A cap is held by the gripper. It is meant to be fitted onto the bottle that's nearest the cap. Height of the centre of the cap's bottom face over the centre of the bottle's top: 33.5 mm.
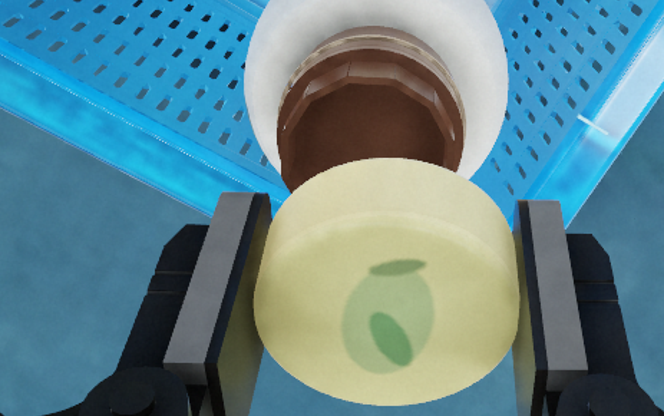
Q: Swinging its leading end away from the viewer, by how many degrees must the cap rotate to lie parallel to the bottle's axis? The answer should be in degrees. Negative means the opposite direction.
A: 15.6

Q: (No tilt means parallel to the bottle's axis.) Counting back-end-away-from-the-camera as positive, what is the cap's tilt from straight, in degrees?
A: 15.6 degrees

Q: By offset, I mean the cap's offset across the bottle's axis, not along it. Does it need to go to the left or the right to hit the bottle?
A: left

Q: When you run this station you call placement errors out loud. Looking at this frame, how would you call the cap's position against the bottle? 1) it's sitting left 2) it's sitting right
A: 2

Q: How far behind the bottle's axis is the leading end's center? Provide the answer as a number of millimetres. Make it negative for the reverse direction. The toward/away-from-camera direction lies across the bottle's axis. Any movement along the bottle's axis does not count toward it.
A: 3.1

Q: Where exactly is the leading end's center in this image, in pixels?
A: (392, 253)

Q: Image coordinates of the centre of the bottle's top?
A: (367, 160)

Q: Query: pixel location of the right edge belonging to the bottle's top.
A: (455, 168)

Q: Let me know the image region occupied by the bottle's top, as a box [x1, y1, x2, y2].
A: [280, 76, 455, 238]

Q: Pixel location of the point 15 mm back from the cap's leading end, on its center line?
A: (387, 321)

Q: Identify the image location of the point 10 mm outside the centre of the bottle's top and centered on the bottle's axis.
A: (365, 179)

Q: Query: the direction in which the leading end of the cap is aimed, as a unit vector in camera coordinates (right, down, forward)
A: [-0.04, -0.58, 0.81]

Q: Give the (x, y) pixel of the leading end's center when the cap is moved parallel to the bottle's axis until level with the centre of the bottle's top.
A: (395, 178)
